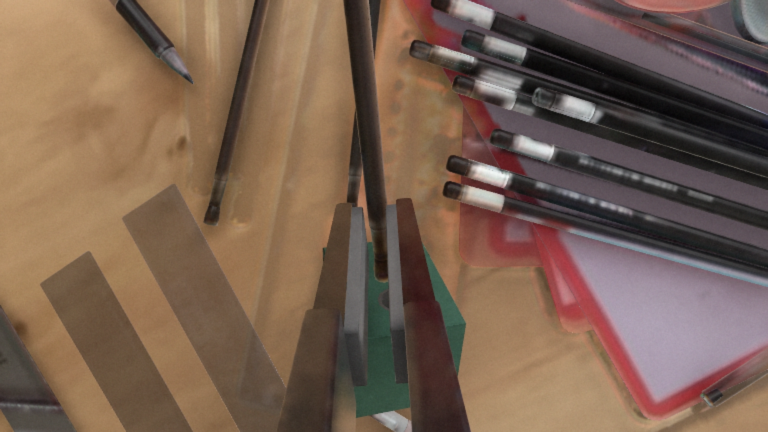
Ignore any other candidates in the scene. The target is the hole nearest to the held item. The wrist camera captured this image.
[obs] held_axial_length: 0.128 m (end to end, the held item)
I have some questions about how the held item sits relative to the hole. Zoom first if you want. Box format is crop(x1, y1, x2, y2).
crop(290, 190, 460, 360)
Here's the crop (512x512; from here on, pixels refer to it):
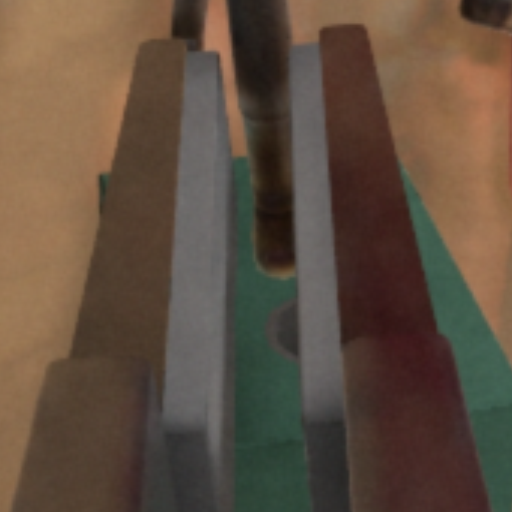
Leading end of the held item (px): (284, 259)
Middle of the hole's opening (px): (318, 330)
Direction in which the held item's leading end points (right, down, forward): [0.08, 0.83, 0.55]
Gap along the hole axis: 1.19 cm
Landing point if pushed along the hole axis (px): (280, 348)
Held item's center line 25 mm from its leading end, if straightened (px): (293, 46)

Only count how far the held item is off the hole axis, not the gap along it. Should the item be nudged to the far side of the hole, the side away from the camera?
Yes

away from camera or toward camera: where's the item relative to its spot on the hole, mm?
toward camera, 3.2 mm

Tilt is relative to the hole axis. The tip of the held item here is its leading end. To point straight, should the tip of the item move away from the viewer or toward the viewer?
toward

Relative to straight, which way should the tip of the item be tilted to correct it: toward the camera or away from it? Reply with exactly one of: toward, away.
toward

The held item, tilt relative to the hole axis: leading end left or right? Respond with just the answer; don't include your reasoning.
Right

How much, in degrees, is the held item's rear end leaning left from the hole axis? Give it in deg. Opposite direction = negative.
+6
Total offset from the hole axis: 0.50 cm
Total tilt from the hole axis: 7°
